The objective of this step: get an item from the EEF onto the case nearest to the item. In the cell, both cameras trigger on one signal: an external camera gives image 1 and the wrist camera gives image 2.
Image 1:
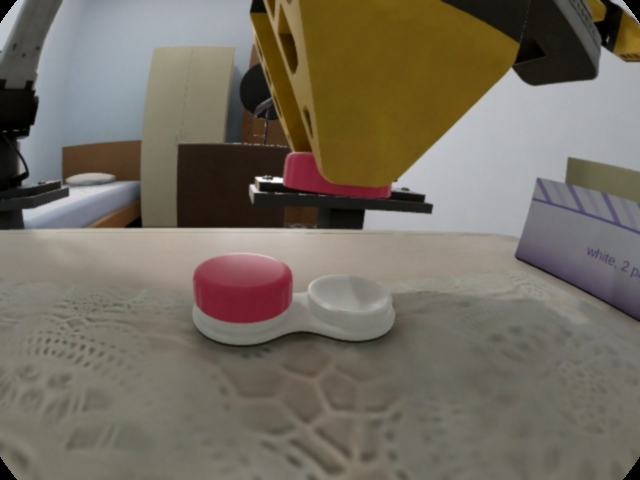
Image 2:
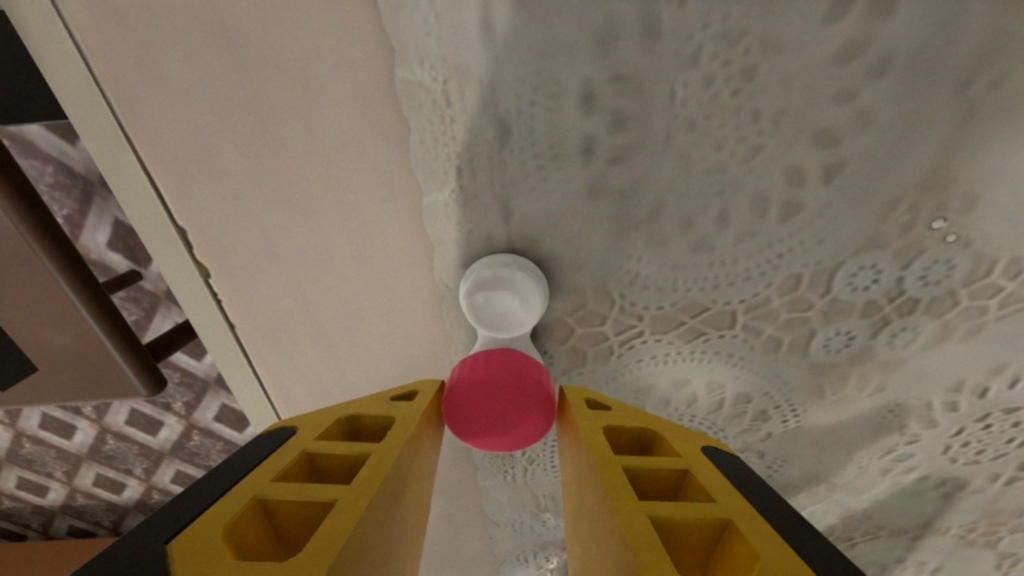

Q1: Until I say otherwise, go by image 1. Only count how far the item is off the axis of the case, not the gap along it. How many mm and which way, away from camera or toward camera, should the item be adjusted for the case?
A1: 2.9 mm away from the camera.
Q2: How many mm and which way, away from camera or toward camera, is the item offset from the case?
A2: 2.9 mm toward the camera.
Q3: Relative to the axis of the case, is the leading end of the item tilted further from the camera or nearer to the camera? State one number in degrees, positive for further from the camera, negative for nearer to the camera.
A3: 0
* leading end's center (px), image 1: (336, 189)
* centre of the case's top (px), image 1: (350, 291)
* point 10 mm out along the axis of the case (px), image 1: (355, 261)
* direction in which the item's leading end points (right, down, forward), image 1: [-0.10, 0.96, 0.27]
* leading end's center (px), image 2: (500, 391)
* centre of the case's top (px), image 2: (503, 305)
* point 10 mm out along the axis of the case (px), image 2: (502, 322)
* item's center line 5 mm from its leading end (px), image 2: (499, 406)
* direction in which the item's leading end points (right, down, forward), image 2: [0.02, -0.47, 0.88]
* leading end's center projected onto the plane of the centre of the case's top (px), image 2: (504, 326)
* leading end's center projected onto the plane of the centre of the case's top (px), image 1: (324, 292)
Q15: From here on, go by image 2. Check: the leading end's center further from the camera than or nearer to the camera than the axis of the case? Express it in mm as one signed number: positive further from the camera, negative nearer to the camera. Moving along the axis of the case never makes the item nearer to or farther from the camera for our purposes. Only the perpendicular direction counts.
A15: 8.1
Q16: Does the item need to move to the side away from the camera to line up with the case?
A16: No
